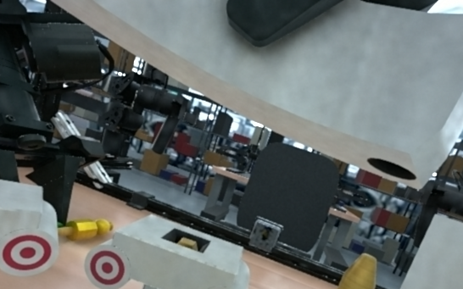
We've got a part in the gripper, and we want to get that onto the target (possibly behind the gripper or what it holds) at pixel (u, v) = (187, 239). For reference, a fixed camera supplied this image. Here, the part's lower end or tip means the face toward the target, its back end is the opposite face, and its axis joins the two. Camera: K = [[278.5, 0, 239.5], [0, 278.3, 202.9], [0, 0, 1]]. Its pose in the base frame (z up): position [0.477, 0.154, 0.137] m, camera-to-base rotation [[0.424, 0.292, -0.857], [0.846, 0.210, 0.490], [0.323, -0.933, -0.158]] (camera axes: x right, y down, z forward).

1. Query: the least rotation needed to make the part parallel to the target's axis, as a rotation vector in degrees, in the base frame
[10, 0, 0]
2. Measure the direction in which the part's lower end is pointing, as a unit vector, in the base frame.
[0.01, -0.17, -0.99]
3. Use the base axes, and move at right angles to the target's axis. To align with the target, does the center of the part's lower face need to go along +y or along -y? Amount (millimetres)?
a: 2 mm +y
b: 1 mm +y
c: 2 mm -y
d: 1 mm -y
a
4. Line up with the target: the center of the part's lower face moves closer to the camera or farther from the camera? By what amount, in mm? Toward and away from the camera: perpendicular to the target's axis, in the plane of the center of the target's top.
Farther, 1 mm
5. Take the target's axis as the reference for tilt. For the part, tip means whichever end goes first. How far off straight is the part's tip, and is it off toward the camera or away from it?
4°, toward the camera
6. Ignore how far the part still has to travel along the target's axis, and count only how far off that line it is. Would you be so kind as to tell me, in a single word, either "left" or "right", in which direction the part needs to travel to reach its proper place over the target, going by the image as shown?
right
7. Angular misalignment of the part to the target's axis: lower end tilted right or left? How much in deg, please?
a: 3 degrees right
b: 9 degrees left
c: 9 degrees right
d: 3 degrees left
b
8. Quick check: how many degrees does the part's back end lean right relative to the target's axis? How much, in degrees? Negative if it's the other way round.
9
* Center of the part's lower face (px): (227,90)
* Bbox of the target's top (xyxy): [112, 213, 244, 275]
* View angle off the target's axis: 71 degrees
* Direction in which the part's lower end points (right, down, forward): [-0.46, 0.89, 0.07]
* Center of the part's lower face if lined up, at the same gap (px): (234,93)
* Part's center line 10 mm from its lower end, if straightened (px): (240,50)
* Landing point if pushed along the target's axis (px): (180,238)
